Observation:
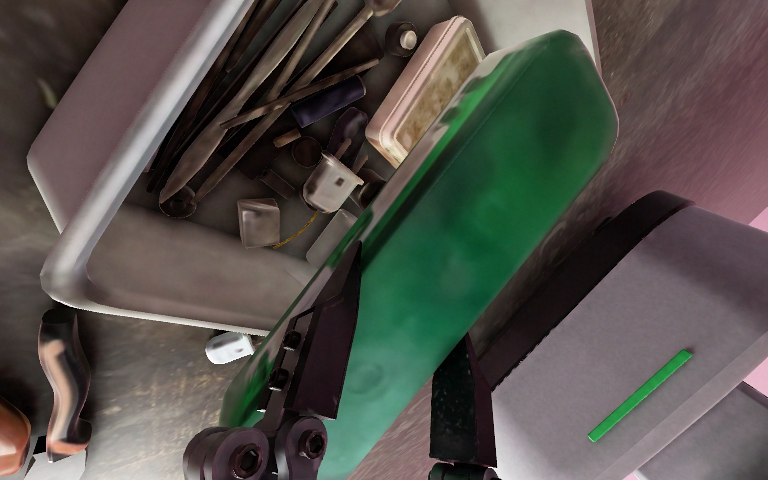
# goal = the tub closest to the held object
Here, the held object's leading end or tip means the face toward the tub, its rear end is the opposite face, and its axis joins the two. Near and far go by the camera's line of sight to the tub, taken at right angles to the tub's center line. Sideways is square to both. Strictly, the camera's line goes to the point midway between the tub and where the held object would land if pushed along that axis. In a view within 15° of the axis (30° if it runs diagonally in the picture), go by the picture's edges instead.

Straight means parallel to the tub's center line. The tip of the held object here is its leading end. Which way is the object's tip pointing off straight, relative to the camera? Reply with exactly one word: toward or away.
away

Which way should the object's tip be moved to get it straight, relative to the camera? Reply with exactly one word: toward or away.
toward

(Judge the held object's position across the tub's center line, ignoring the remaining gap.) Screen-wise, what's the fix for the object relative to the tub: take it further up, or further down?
Take it further up on the screen.

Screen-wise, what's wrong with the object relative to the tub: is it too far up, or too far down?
It's too far down on the screen.

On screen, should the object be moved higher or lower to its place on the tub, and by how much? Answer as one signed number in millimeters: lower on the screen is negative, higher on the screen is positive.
+37.8 mm

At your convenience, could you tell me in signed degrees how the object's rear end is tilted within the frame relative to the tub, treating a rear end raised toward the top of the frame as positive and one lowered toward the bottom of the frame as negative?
+3°

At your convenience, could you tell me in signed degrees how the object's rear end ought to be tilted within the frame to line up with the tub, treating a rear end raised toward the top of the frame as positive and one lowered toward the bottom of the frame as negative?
-3°
